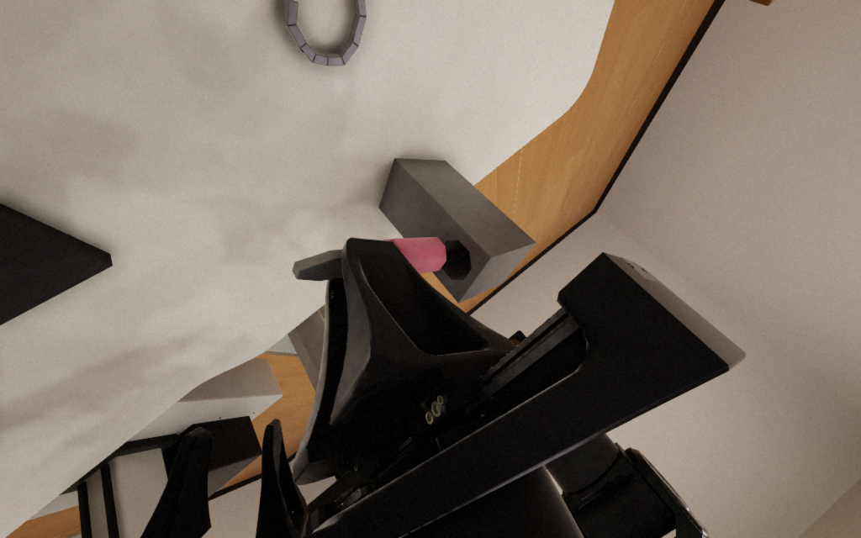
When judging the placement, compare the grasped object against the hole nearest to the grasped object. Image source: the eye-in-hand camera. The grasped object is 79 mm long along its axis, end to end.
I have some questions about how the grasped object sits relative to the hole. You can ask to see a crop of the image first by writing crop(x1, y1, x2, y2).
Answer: crop(370, 190, 490, 310)
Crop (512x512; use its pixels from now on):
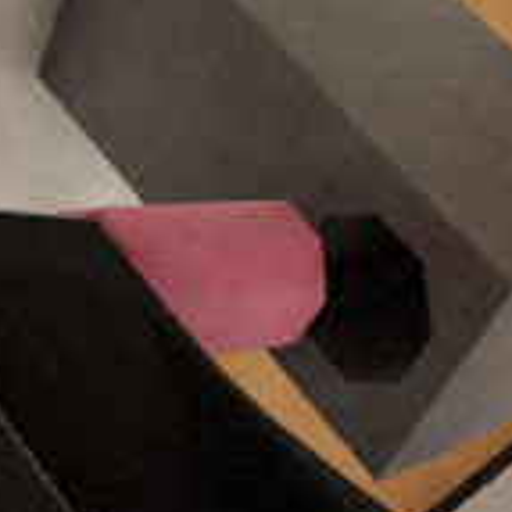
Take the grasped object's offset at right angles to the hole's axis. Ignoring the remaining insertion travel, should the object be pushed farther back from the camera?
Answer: No.
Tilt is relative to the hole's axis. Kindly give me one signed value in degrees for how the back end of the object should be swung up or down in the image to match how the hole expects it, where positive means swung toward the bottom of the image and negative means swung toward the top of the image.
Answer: +6°
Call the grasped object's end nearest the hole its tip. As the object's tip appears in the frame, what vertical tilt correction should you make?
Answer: Tip tilted up
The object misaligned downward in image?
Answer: No
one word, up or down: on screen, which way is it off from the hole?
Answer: up
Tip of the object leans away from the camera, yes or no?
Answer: Yes
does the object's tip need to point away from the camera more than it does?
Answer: no
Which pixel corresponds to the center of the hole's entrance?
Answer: (360, 299)
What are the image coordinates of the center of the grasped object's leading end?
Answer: (273, 272)
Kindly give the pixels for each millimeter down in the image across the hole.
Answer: 7.1
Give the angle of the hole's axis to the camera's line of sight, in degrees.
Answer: 44
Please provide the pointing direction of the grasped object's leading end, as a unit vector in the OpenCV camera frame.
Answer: [0.66, -0.11, 0.74]
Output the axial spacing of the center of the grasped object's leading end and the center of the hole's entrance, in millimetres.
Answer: 12.0
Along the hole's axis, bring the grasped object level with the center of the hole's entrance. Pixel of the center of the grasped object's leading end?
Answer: (333, 256)
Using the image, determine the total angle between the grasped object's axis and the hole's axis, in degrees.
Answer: 9
